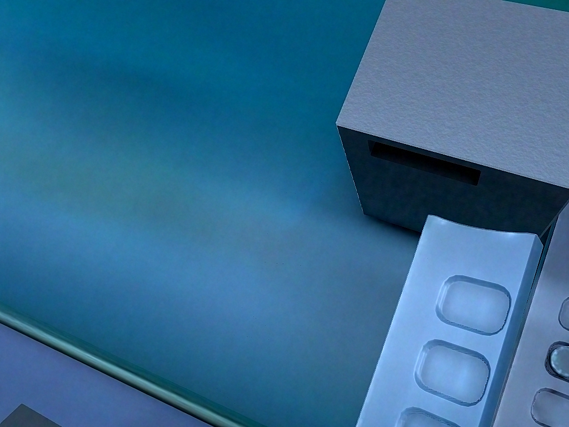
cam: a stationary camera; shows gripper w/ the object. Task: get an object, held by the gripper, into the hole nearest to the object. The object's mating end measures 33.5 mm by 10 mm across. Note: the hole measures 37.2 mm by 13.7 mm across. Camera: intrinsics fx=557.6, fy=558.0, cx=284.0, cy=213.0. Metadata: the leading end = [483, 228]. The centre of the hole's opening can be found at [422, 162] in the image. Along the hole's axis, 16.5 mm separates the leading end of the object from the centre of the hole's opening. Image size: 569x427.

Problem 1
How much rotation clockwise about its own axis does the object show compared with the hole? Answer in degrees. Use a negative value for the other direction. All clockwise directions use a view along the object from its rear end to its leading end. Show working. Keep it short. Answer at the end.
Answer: Across its leading end, its midline runs from [432, 219] to [540, 239]
Matched to the hole, that would run from [429, 212] to [540, 245]
So it's rolled about 21° anticlockwise
Answer: -21
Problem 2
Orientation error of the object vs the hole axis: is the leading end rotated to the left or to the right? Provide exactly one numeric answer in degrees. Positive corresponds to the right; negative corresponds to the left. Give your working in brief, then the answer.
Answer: Leading end at [483, 228]
50 mm back along its center line: [433, 388]
If it were straight, that would be at [430, 387]
The difference has a component of 2.4 px to the right
At about 3.67 px/mm, that's 2.4 / 3.67 = 0.7 mm
Its rear end leans asin(0.7 / 50) = 1° that way, so its leading end points to the left
Answer: -1
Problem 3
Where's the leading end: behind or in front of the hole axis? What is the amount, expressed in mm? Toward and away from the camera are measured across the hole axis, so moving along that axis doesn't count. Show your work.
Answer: Leading end at [483, 228], hole at [422, 162]
Gap along the axis ≈ 16.5 mm
Pushed straight in, it lands at [499, 180]
Its miss has a component of 5.2 px toward the viewer
Scale that way ≈ 1.16 px/mm
Offset = 5.2 / 1.16 = 4.5 mm
Answer: 4.5 mm in front
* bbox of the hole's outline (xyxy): [367, 139, 481, 186]
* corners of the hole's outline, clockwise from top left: [367, 139], [481, 170], [476, 186], [370, 155]
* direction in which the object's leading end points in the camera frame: [0.36, -0.91, 0.19]
